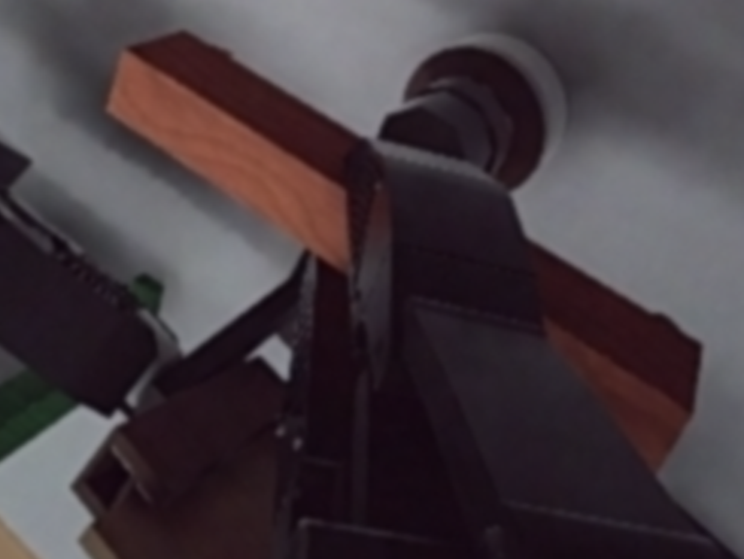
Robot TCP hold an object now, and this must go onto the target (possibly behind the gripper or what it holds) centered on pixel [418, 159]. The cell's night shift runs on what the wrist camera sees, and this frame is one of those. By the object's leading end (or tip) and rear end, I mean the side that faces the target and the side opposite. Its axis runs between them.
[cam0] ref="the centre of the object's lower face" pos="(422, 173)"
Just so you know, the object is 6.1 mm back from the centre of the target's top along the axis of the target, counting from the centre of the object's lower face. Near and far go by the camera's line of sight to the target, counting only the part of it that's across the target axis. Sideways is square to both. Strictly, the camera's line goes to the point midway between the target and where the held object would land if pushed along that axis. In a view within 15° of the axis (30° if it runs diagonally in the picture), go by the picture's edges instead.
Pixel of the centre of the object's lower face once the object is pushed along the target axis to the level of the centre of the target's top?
(431, 166)

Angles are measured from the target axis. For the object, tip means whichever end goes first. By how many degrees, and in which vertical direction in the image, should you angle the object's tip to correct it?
3° down

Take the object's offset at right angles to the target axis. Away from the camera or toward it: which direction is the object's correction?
Away from the camera.

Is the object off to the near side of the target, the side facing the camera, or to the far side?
near

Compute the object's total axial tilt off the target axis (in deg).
3 degrees

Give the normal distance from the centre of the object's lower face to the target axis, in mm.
4 mm
